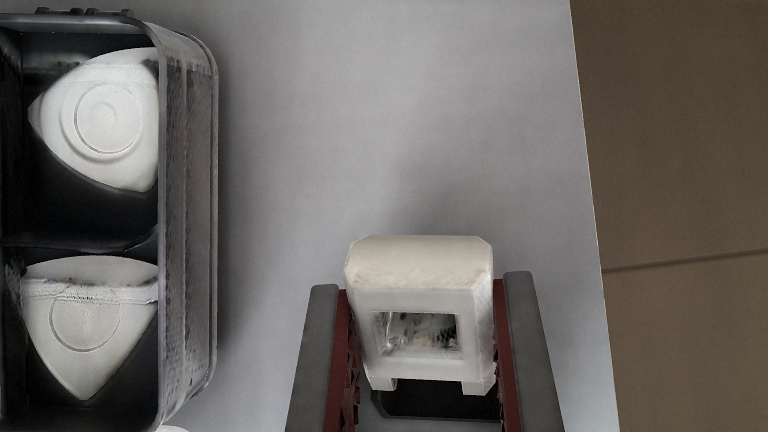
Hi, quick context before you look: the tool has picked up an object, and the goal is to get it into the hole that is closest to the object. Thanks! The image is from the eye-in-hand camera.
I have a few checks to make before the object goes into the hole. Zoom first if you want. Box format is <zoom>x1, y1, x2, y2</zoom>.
<zoom>270, 132, 570, 432</zoom>
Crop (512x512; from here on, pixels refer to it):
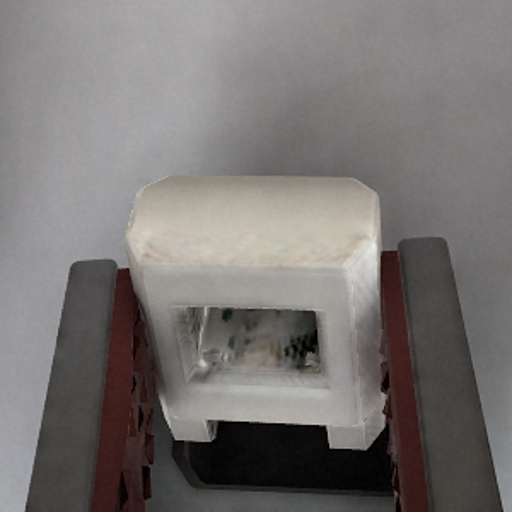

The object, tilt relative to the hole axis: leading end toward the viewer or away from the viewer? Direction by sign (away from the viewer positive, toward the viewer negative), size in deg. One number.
+5

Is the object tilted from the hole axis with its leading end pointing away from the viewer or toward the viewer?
Away

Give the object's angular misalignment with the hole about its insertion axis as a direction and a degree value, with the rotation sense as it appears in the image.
clockwise 6 deg

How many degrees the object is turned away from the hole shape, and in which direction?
6° clockwise

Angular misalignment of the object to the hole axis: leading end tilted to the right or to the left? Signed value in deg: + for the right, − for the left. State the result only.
+6

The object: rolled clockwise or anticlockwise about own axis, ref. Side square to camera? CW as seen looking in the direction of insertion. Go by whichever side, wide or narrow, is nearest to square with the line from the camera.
Clockwise

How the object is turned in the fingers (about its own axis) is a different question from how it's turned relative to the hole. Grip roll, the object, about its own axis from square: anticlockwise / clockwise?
Clockwise
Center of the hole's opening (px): (298, 437)
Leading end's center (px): (276, 415)
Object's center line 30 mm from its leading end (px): (251, 238)
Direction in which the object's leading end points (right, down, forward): [0.13, 0.77, 0.63]
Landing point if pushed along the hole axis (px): (276, 439)
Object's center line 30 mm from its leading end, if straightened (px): (283, 223)
